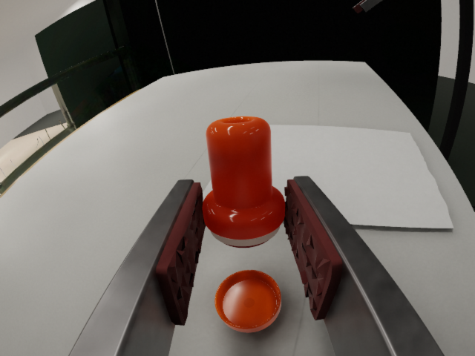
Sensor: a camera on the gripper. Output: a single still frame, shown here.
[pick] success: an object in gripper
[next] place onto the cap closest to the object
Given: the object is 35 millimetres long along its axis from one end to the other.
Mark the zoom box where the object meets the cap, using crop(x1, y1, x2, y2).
crop(100, 66, 390, 356)
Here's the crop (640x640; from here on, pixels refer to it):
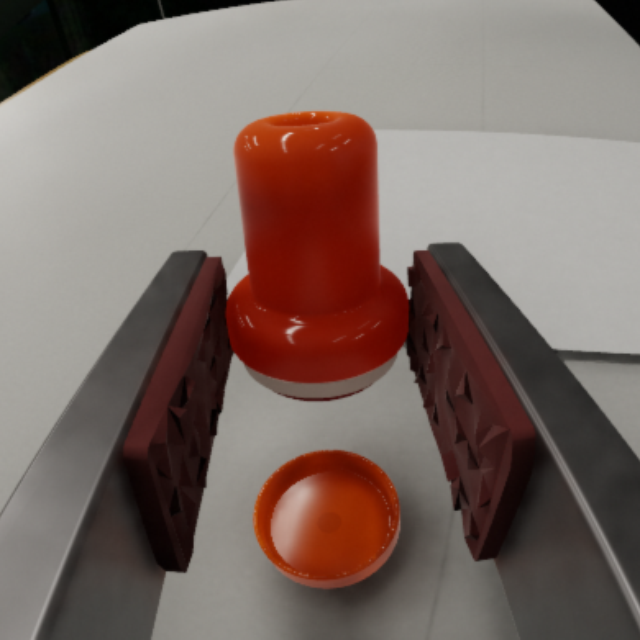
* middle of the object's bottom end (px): (320, 357)
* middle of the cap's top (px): (324, 511)
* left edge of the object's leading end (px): (248, 368)
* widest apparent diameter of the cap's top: 149 px
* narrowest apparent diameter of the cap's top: 129 px
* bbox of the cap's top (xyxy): [252, 448, 399, 579]
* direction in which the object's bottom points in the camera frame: [0.07, 0.91, 0.41]
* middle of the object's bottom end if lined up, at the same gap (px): (300, 442)
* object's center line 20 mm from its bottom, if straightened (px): (297, 254)
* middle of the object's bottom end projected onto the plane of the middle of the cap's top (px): (339, 439)

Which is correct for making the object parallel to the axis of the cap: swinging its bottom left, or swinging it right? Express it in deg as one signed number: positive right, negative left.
8

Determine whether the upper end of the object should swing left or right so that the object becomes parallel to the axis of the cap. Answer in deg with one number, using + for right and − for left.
-8

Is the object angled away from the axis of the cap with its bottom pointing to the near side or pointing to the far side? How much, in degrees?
near side, 12 degrees

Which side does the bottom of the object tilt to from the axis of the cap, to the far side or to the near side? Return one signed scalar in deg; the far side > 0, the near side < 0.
-12

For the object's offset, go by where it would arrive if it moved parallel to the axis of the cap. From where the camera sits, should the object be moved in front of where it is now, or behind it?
in front
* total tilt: 14 degrees
